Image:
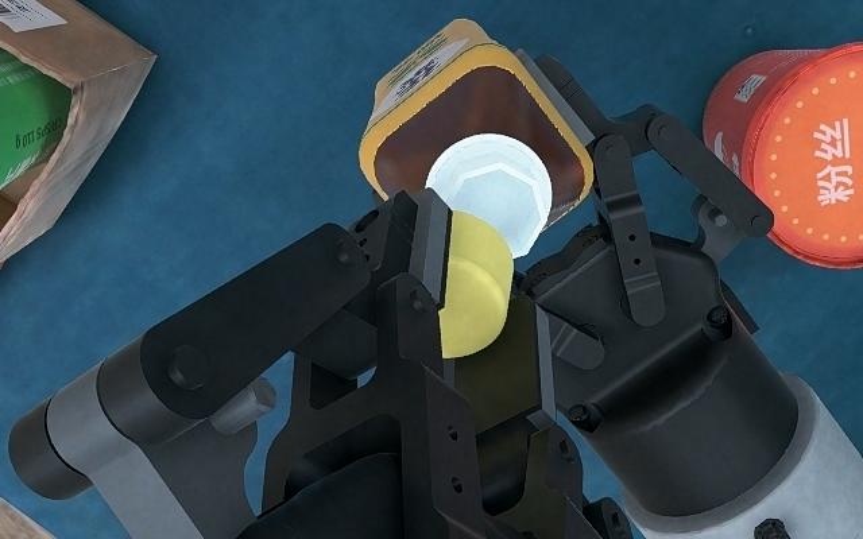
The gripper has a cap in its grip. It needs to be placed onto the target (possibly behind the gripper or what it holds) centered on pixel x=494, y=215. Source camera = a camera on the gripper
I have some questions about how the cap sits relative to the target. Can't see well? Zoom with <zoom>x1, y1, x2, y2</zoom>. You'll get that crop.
<zoom>240, 70, 620, 450</zoom>
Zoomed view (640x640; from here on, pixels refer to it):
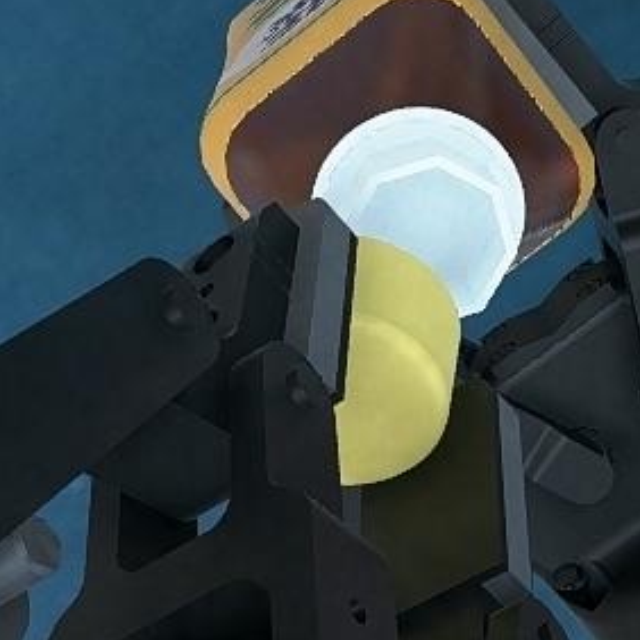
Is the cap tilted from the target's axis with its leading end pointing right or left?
Right
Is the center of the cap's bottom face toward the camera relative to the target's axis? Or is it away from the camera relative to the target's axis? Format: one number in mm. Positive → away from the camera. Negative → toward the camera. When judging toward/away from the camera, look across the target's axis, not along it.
+6.9
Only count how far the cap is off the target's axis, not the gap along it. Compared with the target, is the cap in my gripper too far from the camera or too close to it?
It's too far from the camera.
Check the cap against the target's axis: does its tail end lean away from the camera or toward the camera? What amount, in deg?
Away, 18°
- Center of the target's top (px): [427, 244]
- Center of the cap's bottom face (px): [350, 324]
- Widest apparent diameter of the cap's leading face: 220 px
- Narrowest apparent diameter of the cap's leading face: 170 px
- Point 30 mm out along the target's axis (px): [449, 308]
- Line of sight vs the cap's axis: 39°
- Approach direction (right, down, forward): [-0.03, -0.32, 0.95]
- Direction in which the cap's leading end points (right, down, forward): [0.15, -0.62, 0.77]
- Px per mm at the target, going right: 7.0
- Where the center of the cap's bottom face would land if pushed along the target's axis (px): [348, 310]
